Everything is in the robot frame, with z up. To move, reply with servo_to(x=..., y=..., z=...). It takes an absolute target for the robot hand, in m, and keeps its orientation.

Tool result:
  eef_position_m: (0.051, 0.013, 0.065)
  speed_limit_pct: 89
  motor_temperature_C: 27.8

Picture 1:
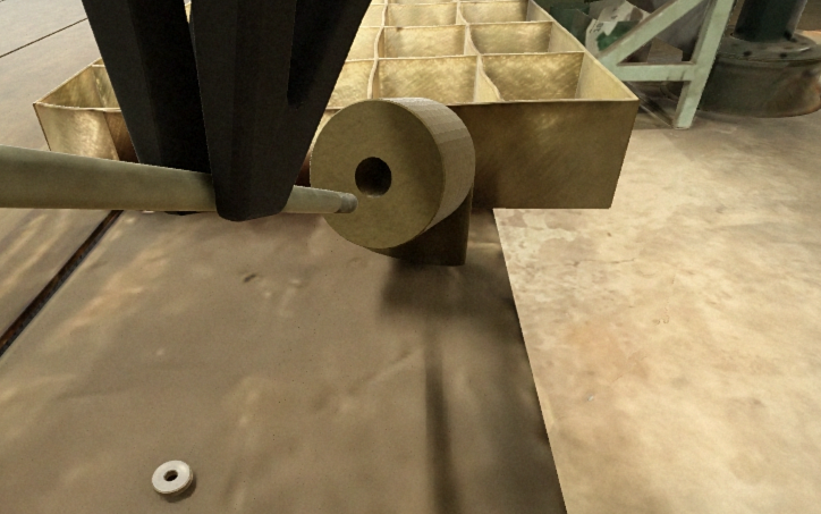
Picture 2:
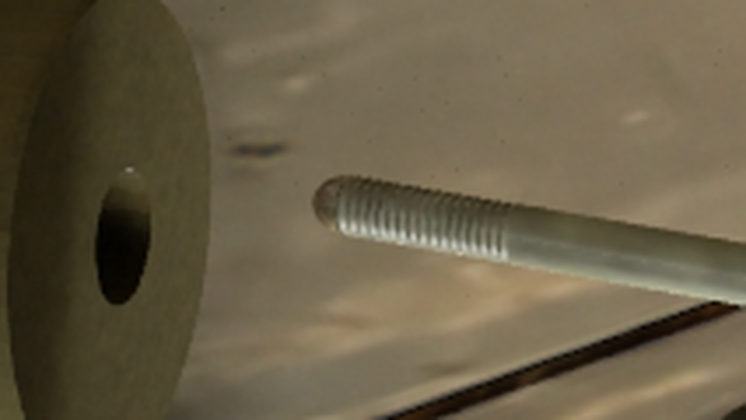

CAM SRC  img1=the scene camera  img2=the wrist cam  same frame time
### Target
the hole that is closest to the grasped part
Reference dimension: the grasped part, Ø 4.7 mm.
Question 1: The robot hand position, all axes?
(0.051, 0.013, 0.065)
